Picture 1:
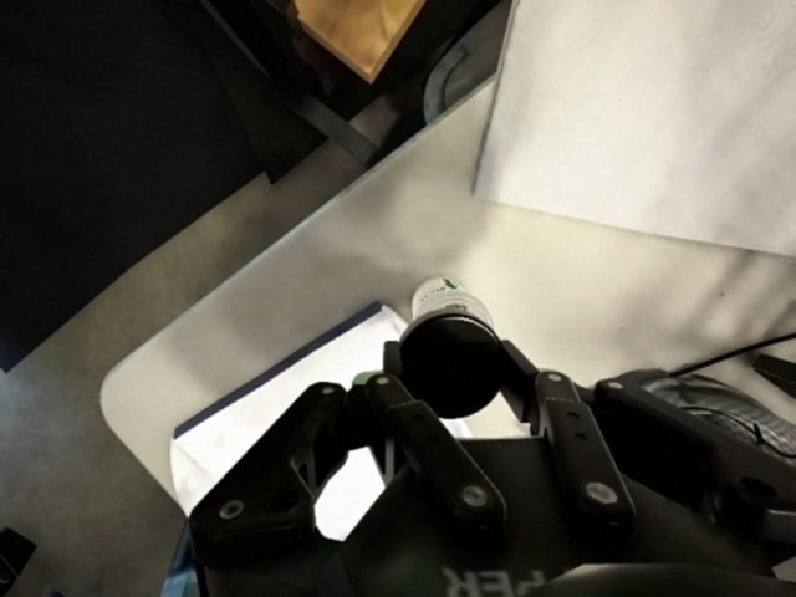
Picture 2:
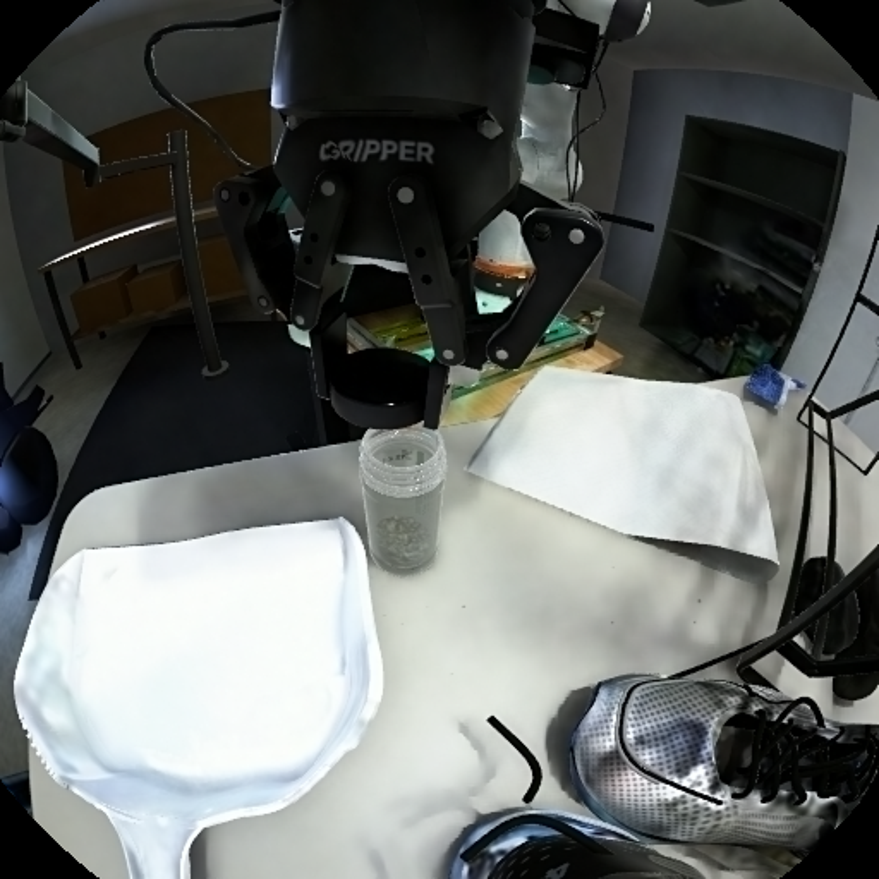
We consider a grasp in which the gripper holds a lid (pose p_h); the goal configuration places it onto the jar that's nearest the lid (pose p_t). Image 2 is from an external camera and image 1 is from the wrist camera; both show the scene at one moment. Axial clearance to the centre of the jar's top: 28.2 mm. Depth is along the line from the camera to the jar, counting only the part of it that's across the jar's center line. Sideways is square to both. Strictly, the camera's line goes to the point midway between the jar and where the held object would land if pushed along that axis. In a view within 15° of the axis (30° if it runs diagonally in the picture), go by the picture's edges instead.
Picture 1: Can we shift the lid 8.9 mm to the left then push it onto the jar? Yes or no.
No. That move goes the wrong way. Tilt the lid's back end 2° to the left, pivoting on its leading end. Move the lid 8.9 mm to the right. Then guide it straight on.
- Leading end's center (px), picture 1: (447, 358)
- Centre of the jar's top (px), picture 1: (456, 336)
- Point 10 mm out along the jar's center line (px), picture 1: (459, 341)
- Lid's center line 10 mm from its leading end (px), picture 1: (450, 365)
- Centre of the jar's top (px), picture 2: (403, 440)
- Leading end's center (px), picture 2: (384, 395)
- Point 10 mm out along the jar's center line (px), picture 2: (403, 425)
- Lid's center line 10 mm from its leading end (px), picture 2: (384, 377)
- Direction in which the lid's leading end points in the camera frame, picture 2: [-0.11, 0.75, 0.66]
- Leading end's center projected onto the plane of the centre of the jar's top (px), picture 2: (385, 441)
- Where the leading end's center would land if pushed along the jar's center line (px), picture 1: (441, 342)
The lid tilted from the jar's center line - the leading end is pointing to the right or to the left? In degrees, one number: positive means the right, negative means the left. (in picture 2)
-2
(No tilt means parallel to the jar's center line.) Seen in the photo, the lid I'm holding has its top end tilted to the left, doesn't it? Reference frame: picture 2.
No
